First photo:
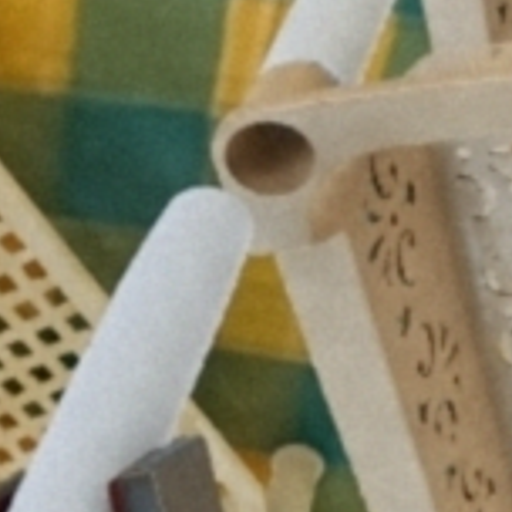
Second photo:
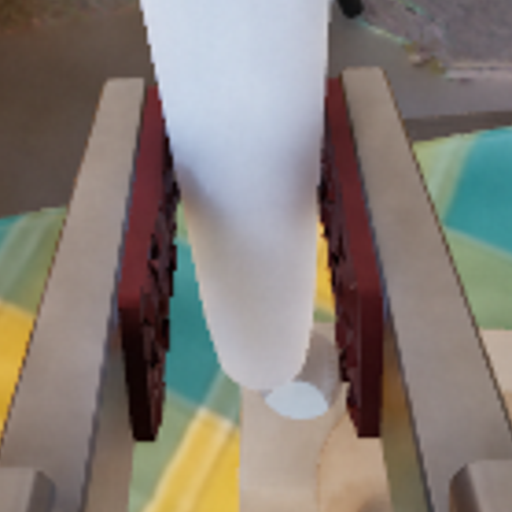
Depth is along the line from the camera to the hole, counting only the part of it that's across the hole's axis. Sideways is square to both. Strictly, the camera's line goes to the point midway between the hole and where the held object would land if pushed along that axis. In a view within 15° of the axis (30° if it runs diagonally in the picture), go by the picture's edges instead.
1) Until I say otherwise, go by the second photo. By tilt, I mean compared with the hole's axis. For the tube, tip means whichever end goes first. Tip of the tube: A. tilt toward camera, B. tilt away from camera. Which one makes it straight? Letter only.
B
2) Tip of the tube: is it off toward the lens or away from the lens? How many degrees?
Toward the lens, 3°
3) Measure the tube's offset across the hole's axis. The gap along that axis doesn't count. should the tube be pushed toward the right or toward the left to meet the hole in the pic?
toward the right
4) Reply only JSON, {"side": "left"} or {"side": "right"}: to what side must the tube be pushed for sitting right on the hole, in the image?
{"side": "right"}
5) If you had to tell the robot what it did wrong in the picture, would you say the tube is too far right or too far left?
I'd say it's too far left.
